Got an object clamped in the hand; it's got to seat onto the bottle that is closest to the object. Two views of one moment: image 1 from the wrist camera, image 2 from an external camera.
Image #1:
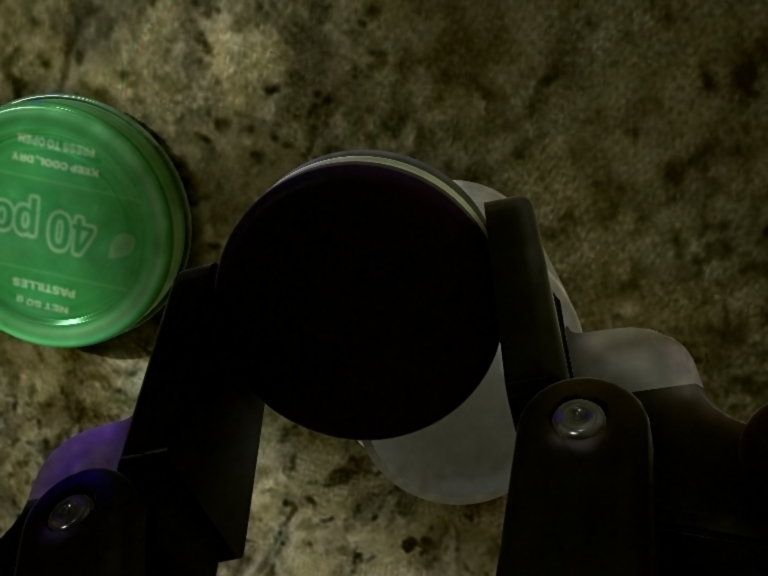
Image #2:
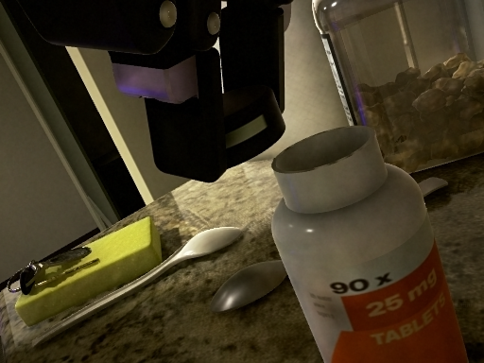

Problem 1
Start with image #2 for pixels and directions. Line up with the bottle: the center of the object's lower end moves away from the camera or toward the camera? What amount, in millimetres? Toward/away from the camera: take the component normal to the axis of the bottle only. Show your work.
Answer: Image #2: leading end at (229, 147), bottle at (321, 148)
Image #1: leading end at (368, 281), bottle at (456, 415)
Let g be the gap along the axis, d the offset away from image #2's camera, and s the offset to the right in image #2
s ≈ -27.8 mm
In image #2 it looks 10.4 mm out along the axis: 0.95 g + 0.31 d + 0.03 s = 10.4
In image #1 it looks -20.2 mm out along the axis: 0.41 g - 0.62 d + 0.67 s = -20.2
Solving: g = 9.0 mm, d = 8.5 mm
Answer: toward, 8.5 mm
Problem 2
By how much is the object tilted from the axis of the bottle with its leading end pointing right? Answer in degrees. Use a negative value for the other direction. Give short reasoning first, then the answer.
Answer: Leading end at (229, 147)
10 mm back along its center line: (218, 120)
If it were straight, that would be at (218, 120)
The difference has a component of 0.2 px right
At about 3.03 px/mm, that's 0.2 / 3.03 = 0.1 mm
Its rear end leans asin(0.1 / 10) = 1° that way, so its leading end points left
Answer: -1
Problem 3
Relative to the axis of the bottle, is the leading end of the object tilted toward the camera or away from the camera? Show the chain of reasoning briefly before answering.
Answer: Leading end at (229, 147)
10 mm back along its center line: (218, 120)
If it were straight, that would be at (218, 120)
The difference has a component of 0.3 px toward the camera
At about 0.62 px/mm, that's 0.3 / 0.62 = 0.5 mm
Its rear end leans asin(0.5 / 10) = 3° that way, so its leading end points away from the camera
Answer: away
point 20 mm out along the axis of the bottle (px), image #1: (458, 472)
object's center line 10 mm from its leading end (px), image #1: (359, 303)
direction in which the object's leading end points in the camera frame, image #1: [0.10, -0.31, 0.94]
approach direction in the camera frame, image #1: [0.07, -0.27, 0.96]
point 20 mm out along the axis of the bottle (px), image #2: (301, 89)
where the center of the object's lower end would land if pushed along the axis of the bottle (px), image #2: (239, 171)
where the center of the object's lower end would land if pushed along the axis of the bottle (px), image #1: (373, 266)
